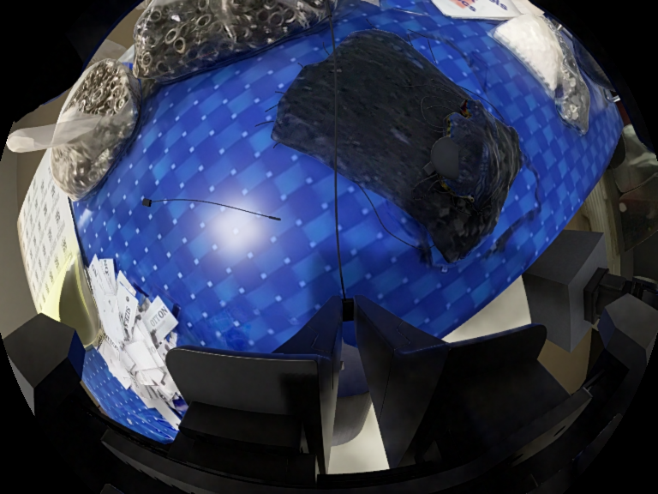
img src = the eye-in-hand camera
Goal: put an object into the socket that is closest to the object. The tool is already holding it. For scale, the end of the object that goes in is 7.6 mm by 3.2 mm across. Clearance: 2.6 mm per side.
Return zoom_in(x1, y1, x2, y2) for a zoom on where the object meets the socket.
zoom_in(250, 220, 420, 390)
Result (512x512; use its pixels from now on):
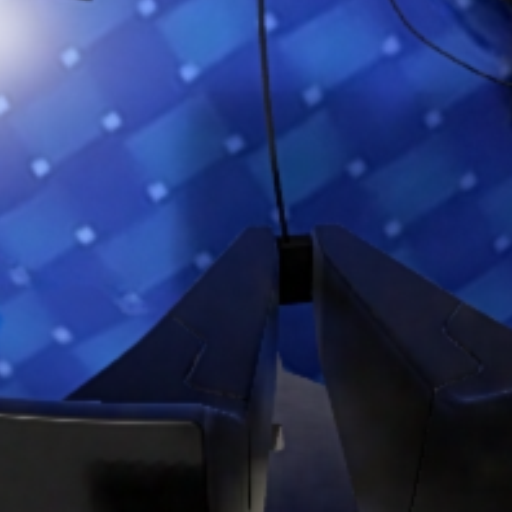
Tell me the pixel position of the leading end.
(291, 299)
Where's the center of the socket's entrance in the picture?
(244, 433)
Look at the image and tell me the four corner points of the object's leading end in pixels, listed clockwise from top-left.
(268, 295), (311, 292), (315, 303), (271, 307)
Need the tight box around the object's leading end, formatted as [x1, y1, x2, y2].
[268, 292, 315, 307]
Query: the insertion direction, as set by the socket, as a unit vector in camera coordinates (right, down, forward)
[-0.15, 0.98, 0.10]
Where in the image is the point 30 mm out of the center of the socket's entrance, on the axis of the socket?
(275, 275)
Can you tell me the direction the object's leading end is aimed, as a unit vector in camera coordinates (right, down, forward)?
[0.02, 0.95, 0.32]
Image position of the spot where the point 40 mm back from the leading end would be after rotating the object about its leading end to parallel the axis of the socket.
(337, 45)
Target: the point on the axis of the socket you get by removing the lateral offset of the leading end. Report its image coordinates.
(271, 297)
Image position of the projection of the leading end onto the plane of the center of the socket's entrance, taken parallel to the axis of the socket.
(264, 435)
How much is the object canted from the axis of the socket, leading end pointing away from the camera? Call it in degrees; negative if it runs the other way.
14
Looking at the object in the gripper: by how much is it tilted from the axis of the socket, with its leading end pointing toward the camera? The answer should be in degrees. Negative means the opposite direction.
-14
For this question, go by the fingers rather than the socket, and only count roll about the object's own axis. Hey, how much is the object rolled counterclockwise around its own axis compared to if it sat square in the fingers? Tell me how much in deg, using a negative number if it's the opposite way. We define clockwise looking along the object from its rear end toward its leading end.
5
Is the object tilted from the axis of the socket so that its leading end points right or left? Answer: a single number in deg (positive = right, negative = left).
8
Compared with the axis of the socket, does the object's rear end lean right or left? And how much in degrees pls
left, 8°
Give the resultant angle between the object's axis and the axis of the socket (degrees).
16°
